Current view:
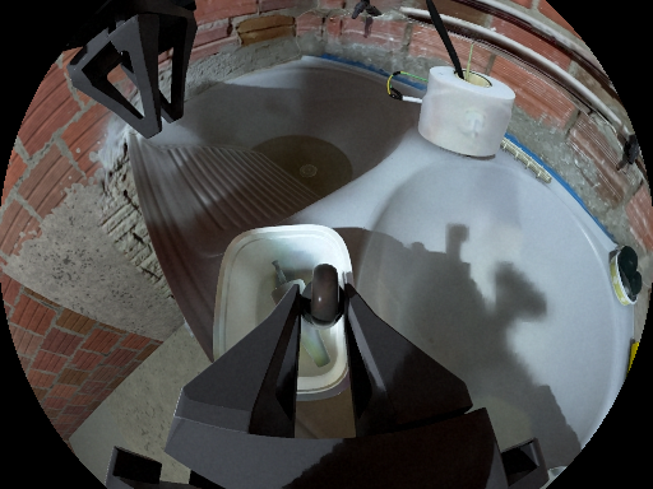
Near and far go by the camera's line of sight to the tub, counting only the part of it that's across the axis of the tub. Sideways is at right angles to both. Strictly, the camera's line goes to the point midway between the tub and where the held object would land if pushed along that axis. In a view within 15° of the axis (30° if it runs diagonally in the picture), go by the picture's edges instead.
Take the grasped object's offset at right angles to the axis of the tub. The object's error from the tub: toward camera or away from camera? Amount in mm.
Toward camera, 15 mm.

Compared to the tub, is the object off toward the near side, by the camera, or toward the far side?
Toward the near side, 15 mm.

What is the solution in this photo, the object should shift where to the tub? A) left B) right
A

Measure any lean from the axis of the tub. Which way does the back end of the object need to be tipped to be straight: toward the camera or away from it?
The back end needs to be tipped away from the camera.

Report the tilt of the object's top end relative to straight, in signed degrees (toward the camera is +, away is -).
+6°

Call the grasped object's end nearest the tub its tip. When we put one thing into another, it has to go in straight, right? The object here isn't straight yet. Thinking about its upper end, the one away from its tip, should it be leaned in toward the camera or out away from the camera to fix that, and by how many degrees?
Out away from the camera, 6 degrees.
